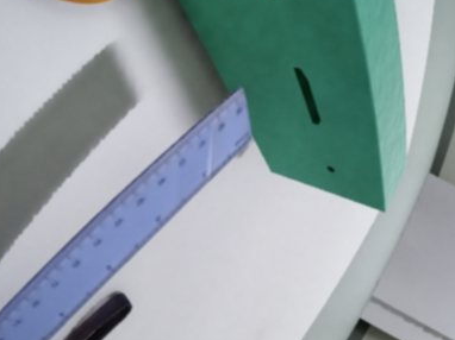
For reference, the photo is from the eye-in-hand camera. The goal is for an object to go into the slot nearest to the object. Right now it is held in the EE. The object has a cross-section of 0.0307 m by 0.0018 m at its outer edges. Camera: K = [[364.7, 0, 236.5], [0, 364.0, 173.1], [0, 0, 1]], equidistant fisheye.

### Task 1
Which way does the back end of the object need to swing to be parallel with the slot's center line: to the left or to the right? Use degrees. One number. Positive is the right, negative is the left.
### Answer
9

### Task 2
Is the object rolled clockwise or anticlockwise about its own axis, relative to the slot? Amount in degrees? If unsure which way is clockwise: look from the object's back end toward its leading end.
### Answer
11° clockwise

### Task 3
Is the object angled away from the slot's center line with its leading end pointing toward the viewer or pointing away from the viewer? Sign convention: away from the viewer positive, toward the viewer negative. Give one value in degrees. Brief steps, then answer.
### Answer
If it were straight, the object would be seen about 62° from end-on
It's seen about 61° from end-on
Its back end leans 62 - 61 = 1° toward the viewer, so its leading end points away from the viewer
So: 1
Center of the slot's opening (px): [308, 98]
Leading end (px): [248, 113]
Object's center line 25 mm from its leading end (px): [205, 152]
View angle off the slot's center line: 55°
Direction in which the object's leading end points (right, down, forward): [0.66, -0.66, 0.36]
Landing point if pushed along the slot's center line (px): [278, 75]
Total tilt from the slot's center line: 9°
